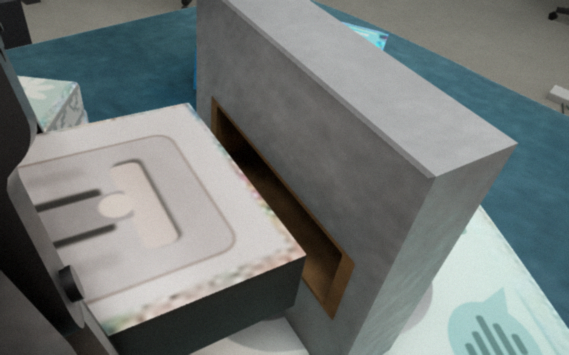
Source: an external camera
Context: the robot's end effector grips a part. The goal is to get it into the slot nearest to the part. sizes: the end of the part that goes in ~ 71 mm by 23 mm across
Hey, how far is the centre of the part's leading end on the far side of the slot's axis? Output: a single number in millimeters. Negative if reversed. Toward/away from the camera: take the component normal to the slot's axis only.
-3.5
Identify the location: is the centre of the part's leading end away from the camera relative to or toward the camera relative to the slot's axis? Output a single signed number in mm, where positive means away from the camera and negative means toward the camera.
-3.5
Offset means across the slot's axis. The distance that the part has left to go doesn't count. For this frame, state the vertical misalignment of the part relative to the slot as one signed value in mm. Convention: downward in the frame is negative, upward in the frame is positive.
+3.7 mm
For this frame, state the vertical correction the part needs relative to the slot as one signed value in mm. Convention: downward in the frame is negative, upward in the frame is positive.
-3.7 mm
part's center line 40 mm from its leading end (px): [100, 240]
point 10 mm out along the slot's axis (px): [238, 206]
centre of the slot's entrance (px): [265, 196]
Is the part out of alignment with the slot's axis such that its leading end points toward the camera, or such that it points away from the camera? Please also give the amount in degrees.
toward, 1°
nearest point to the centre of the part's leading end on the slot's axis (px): [236, 206]
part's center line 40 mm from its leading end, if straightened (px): [99, 239]
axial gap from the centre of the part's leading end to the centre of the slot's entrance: 10.5 mm
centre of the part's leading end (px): [236, 193]
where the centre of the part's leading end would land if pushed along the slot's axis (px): [266, 184]
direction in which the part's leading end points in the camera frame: [0.84, -0.29, 0.46]
